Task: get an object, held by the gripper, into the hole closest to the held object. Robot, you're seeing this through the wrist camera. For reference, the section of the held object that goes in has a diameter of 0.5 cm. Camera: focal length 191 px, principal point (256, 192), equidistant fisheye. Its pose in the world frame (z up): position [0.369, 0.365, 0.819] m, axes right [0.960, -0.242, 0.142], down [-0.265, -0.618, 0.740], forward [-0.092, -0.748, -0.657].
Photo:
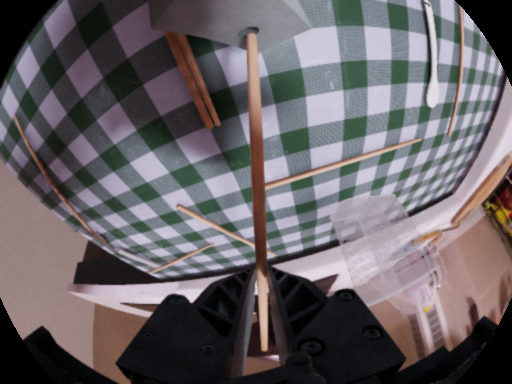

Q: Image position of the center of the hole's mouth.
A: (248, 32)
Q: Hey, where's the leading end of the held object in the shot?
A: (251, 34)
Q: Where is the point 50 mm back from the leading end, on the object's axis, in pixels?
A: (256, 144)
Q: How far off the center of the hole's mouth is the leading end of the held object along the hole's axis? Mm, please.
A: 2 mm
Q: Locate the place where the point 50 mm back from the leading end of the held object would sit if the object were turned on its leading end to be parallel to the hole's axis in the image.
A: (286, 140)
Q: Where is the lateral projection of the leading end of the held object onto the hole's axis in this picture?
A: (250, 36)
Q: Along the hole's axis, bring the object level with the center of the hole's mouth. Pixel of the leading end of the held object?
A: (249, 30)
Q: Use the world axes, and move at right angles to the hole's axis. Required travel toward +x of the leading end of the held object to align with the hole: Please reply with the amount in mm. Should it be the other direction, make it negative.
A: -1
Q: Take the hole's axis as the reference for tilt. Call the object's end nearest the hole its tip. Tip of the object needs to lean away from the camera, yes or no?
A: Yes
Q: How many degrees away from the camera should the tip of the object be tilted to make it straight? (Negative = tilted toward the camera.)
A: 4°
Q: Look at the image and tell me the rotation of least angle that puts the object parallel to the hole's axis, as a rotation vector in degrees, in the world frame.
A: [-6, 8, 11]
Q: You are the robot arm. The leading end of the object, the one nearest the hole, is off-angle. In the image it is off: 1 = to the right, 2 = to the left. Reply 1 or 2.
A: 1
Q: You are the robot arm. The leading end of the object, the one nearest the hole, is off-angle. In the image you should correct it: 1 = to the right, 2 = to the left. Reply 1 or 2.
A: 2
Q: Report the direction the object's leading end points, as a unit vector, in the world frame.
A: [0.24, 0.85, -0.47]
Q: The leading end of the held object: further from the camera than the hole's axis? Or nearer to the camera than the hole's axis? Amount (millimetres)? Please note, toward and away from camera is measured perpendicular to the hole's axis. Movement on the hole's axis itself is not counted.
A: nearer, 2 mm
